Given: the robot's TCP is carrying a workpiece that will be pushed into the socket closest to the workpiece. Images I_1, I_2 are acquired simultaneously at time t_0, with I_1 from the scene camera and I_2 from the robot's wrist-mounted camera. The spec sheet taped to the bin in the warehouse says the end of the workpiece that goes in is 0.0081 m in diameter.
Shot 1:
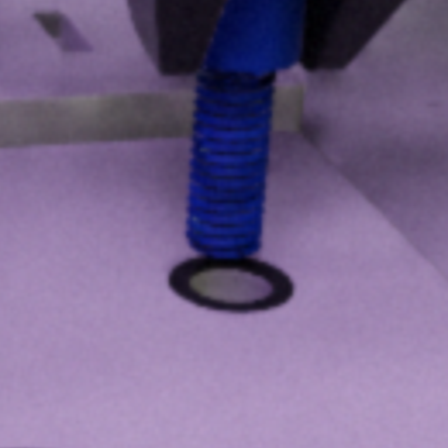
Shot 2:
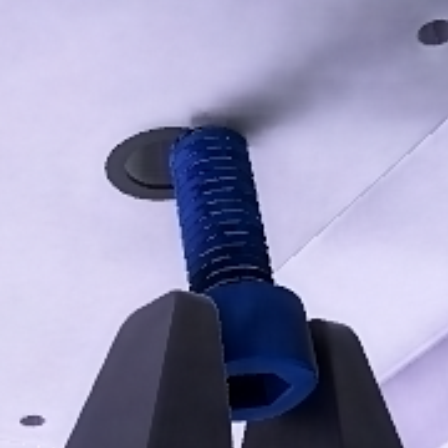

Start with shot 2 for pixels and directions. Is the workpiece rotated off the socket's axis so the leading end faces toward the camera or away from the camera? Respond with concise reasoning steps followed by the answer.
If it were straight, the workpiece would be seen about 53° from end-on
It's seen about 52° from end-on
Its back end leans 53 - 52 = 1° toward the camera, so its leading end points away from the camera
=> Away
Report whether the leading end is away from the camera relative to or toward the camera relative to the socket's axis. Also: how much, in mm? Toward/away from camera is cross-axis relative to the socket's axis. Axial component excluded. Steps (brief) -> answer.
Shot 2: leading end at (207, 148), socket at (166, 165)
Shot 1: leading end at (222, 242), socket at (231, 282)
Let g be the gap along the axis, d the offset away from shot 2's camera, and s the offset to the right in shot 2
s ≈ 4.5 mm
In shot 2 it looks -1.3 mm out along the axis: 0.81 g + 0.59 d - 0.01 s = -1.3
In shot 1 it looks 4.1 mm out along the axis: 0.9 g - 0.24 d + 0.37 s = 4.1
Solving: g = 1.6 mm, d = -4.3 mm
=> Toward, 4.3 mm
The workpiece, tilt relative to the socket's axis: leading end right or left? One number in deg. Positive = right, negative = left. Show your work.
Leading end at (207, 148)
20 mm back along its center line: (236, 314)
If it were straight, that would be at (230, 318)
The difference has a component of 6.6 px right
At about 10.69 px/mm, that's 6.6 / 10.69 = 0.6 mm
Its back end leans asin(0.6 / 20) = 2° that way, so its leading end points left
=> -2
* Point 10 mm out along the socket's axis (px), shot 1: (239, 193)
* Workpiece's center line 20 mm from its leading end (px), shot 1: (237, 58)
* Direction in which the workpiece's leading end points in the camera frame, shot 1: [-0.08, 0.88, 0.47]
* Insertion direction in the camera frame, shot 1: [-0.09, 0.86, 0.51]
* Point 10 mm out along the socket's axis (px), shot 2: (175, 244)
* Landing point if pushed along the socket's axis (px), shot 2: (206, 135)
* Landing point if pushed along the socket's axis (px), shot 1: (221, 256)
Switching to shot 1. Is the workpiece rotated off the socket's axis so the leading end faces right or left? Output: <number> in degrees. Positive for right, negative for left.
0
